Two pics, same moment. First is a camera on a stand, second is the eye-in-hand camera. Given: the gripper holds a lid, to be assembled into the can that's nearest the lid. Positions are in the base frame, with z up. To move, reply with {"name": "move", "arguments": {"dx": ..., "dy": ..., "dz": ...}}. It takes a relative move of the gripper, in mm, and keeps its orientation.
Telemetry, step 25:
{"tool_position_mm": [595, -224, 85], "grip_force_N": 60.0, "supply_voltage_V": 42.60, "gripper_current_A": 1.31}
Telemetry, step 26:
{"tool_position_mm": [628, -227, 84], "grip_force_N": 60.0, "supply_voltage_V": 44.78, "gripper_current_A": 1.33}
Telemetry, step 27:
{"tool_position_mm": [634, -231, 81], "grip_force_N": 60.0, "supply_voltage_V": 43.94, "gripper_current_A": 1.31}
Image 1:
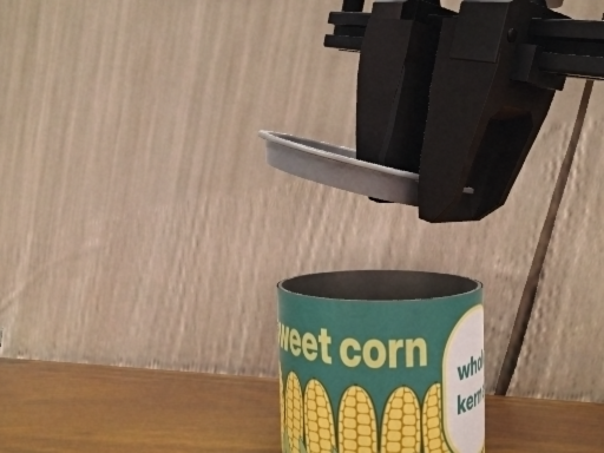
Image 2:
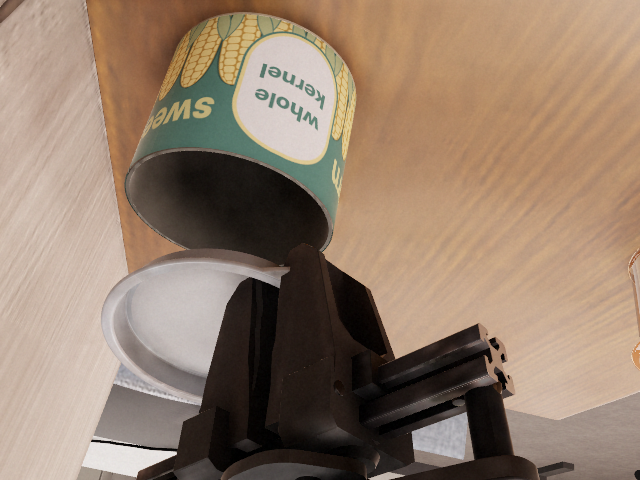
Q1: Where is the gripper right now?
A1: [634, -231, 81]

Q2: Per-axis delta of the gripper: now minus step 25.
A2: [39, -7, -4]

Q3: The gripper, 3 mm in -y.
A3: {"name": "move", "arguments": {"dx": 0, "dy": -3, "dz": 0}}

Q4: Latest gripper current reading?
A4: 1.31 A
